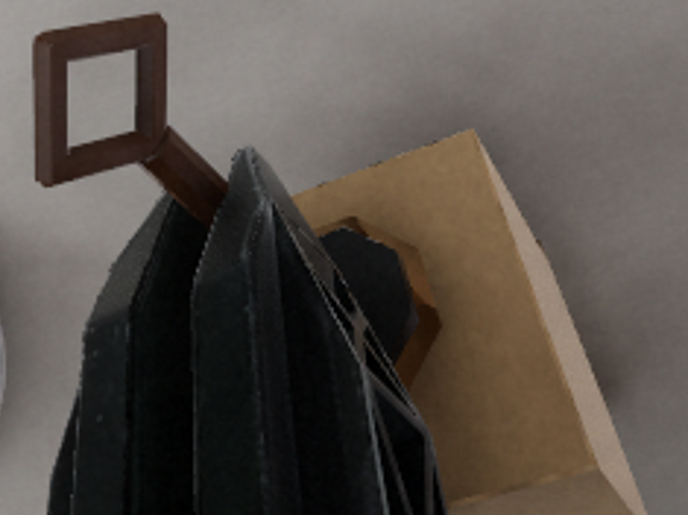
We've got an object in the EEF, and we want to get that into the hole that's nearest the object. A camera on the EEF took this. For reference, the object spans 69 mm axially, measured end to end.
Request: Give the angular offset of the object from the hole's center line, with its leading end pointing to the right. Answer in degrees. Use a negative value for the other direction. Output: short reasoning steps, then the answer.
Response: Leading end at [335, 317]
50 mm back along its center line: [143, 135]
If it were straight, that would be at [173, 164]
The difference has a component of 34.9 px to the left
At about 8.09 px/mm, that's 34.9 / 8.09 = 4.3 mm
Its tail end leans asin(4.3 / 50) = 5° that way, so its leading end points to the right
=> +5
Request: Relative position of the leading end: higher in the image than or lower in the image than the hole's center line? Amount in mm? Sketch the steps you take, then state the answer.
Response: Leading end at [335, 317], hole at [335, 317]
Gap along the axis ≈ 4.1 mm
Pushed straight in, it lands at [345, 327]
Its miss has a component of 11.4 px toward the bottom of the picture
Scale that way ≈ 6.7 px/mm
Offset = 11.4 / 6.7 = 1.7 mm
=> Lower, 1.7 mm
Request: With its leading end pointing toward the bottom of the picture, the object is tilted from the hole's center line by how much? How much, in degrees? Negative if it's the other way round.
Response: +6
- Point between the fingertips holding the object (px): [229, 161]
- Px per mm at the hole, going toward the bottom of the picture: 6.6
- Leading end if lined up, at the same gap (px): [325, 307]
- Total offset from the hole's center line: 2.2 mm
